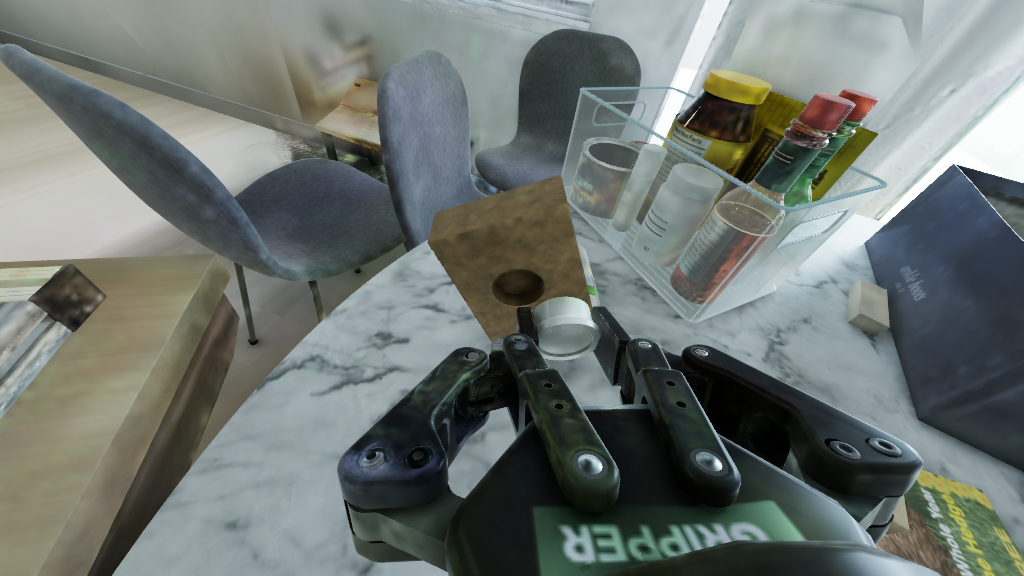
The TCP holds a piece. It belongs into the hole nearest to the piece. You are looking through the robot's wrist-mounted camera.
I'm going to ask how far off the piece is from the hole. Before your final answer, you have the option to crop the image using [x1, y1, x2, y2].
[400, 150, 650, 400]
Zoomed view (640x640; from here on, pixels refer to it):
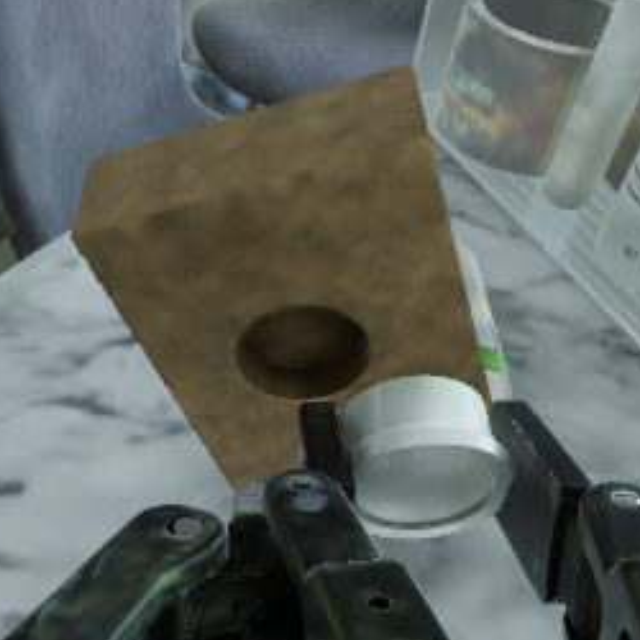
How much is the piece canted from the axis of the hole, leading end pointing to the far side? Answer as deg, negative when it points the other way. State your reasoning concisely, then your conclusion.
Leading end at (411, 420)
10 mm back along its center line: (417, 463)
If it were straight, that would be at (417, 461)
The difference has a component of 2.6 px to the far side
At about 3.17 px/mm, that's 2.6 / 3.17 = 0.8 mm
Its tail end leans asin(0.8 / 10) = 5° that way, so its leading end points to the near side
Final answer: -5
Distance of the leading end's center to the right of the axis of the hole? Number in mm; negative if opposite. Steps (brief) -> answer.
Leading end at (411, 420), hole at (302, 355)
Gap along the axis ≈ 27.7 mm
Pushed straight in, it lands at (396, 322)
Its miss has a component of 96.9 px right
Scale that way ≈ 4.5 px/mm
Offset = 96.9 / 4.5 = 21.5 mm
Final answer: 21.5
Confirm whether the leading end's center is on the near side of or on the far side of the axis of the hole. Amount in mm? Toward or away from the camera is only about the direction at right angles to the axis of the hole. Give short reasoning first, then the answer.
Leading end at (411, 420), hole at (302, 355)
Gap along the axis ≈ 27.7 mm
Pushed straight in, it lands at (396, 322)
Its miss has a component of 24.3 px to the near side
Scale that way ≈ 3.16 px/mm
Offset = 24.3 / 3.16 = 7.7 mm
Final answer: near side, 7.7 mm
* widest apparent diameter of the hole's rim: 135 px
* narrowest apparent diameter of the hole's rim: 94 px
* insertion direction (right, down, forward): [-0.01, -0.72, 0.69]
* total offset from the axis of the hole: 22.9 mm
